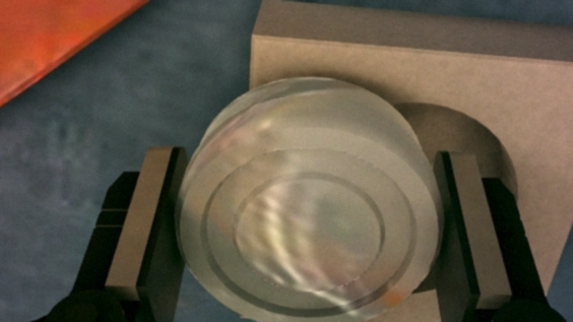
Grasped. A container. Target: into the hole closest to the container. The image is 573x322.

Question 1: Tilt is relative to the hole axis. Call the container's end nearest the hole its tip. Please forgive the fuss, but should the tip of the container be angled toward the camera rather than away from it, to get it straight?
No

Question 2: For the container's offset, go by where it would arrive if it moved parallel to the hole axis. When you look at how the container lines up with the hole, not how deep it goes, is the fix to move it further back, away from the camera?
Yes

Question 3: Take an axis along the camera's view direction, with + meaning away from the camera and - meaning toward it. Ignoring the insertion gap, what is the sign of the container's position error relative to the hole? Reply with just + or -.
-

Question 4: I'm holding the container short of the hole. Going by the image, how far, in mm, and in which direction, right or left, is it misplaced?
20.5 mm, left
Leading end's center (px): (309, 178)
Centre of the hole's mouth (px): (402, 207)
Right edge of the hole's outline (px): (518, 194)
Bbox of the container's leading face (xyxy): [197, 75, 422, 263]
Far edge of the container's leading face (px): (323, 263)
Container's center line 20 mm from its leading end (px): (308, 234)
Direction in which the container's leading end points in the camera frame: [0.03, -0.55, 0.83]
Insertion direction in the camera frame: [0.03, -0.50, 0.87]
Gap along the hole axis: 4.8 mm
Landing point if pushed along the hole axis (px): (309, 168)
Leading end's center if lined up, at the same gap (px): (405, 218)
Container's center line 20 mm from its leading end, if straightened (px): (308, 229)
